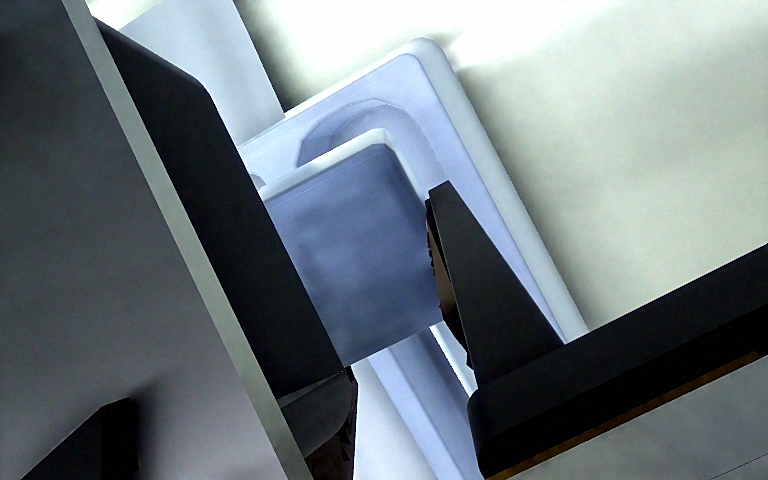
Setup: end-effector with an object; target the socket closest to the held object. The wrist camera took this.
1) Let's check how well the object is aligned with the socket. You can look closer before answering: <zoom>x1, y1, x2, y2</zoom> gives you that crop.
<zoom>190, 0, 660, 470</zoom>
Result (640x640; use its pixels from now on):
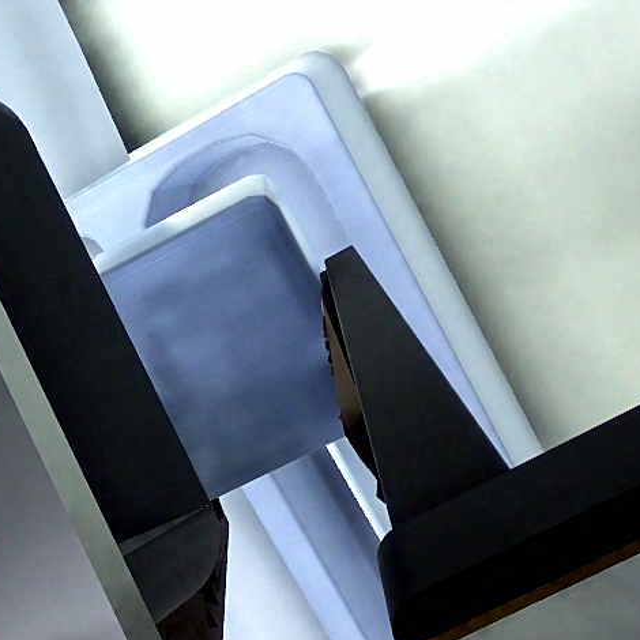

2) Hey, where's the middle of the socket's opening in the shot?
(248, 250)

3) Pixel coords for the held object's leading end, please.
(230, 316)

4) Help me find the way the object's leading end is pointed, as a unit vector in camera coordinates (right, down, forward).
[-0.01, -0.30, 0.95]

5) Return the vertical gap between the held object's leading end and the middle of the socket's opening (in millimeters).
68.1 mm

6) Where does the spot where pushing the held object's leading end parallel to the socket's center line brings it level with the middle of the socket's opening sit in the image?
(311, 220)

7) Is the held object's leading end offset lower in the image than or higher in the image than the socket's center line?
Higher

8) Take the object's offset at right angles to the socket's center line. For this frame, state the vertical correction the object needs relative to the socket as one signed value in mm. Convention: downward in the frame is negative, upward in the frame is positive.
-6.7 mm

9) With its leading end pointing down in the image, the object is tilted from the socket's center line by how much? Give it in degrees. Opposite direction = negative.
0

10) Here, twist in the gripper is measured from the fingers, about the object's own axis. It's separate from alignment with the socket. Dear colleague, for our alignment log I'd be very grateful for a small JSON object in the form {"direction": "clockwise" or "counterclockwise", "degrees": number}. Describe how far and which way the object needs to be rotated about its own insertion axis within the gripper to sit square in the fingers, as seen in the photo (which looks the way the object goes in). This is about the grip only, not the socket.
{"direction": "counterclockwise", "degrees": 2}

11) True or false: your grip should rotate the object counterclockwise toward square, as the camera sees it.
True

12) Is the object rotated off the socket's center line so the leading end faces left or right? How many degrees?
Left, 12°

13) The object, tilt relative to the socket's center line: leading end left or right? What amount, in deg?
Left, 12°
